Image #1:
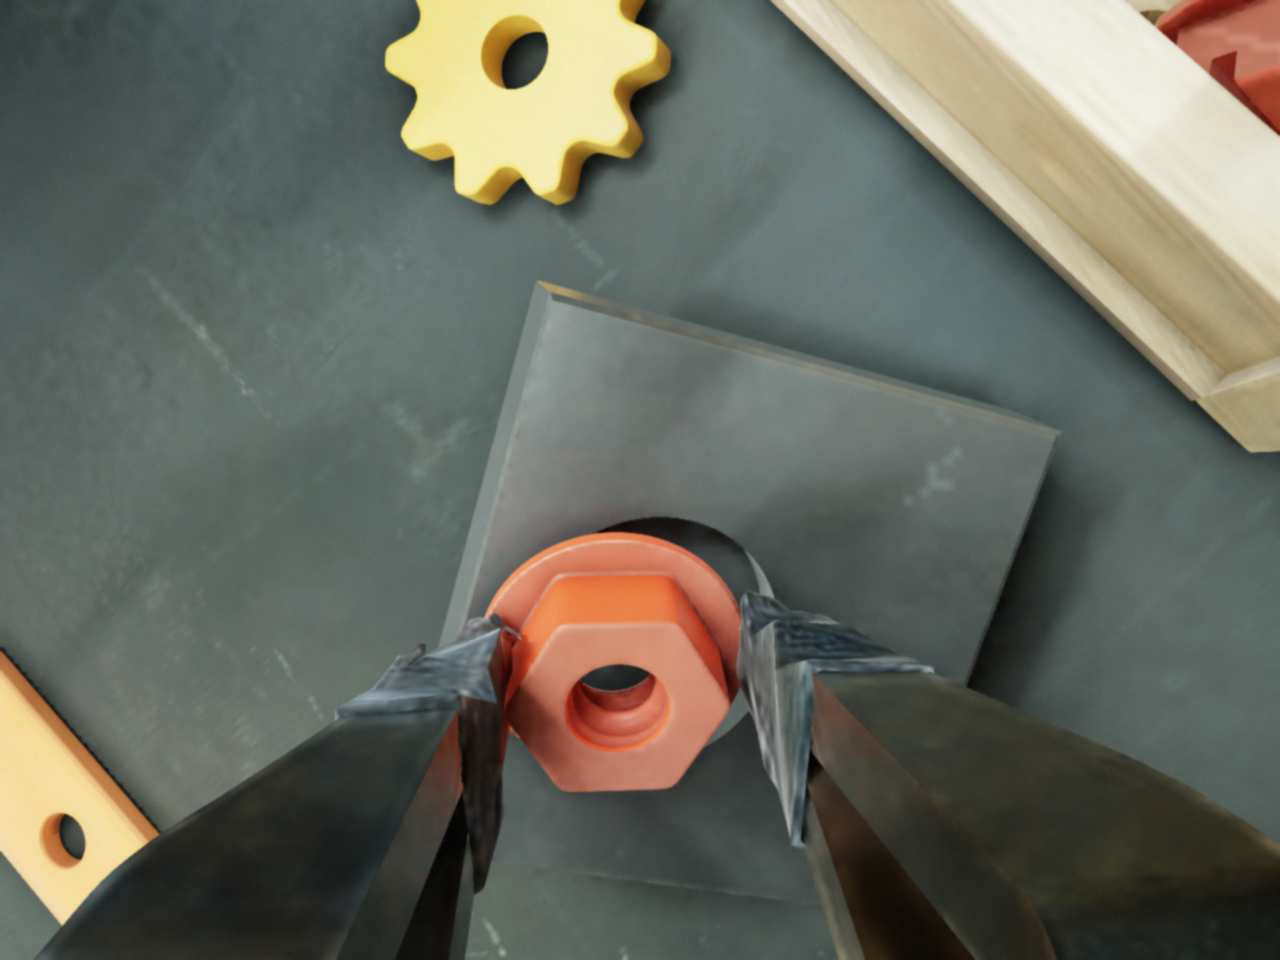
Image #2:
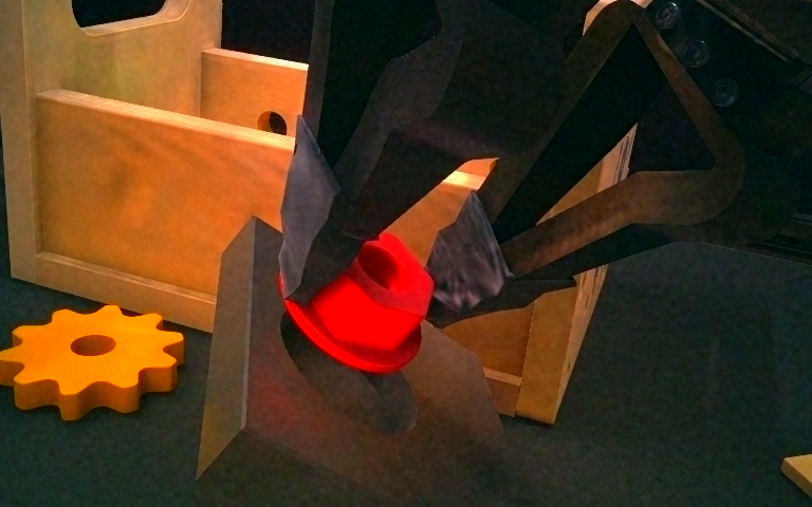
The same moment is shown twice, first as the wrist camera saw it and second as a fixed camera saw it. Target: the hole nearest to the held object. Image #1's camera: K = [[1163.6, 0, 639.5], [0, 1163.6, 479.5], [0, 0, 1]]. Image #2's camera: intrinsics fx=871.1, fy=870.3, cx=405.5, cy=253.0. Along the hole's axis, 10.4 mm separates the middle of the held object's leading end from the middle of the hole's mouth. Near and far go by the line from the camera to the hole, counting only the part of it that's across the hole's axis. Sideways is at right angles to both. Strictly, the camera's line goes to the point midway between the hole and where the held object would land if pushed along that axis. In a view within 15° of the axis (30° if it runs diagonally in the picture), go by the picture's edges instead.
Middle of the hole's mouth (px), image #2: (351, 366)
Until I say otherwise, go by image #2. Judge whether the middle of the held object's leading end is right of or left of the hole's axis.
Left
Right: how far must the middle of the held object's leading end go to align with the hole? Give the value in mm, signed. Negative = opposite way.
8.7
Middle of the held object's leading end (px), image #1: (612, 648)
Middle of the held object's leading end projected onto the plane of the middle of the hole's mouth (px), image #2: (319, 342)
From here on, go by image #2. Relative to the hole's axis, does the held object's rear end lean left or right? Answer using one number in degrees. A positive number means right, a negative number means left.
-1
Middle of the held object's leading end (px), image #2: (348, 309)
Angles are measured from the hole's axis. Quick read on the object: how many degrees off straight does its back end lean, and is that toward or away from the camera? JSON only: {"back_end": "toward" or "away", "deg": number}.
{"back_end": "toward", "deg": 11}
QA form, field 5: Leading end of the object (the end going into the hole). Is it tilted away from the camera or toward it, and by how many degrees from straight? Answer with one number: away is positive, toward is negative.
11°
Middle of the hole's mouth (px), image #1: (650, 644)
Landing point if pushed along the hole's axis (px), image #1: (598, 617)
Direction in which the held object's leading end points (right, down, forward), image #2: [-0.56, 0.66, 0.49]
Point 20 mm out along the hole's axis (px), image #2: (409, 303)
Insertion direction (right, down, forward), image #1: [-0.21, -0.27, 0.94]
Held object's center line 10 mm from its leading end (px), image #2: (374, 278)
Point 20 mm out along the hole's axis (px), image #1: (686, 710)
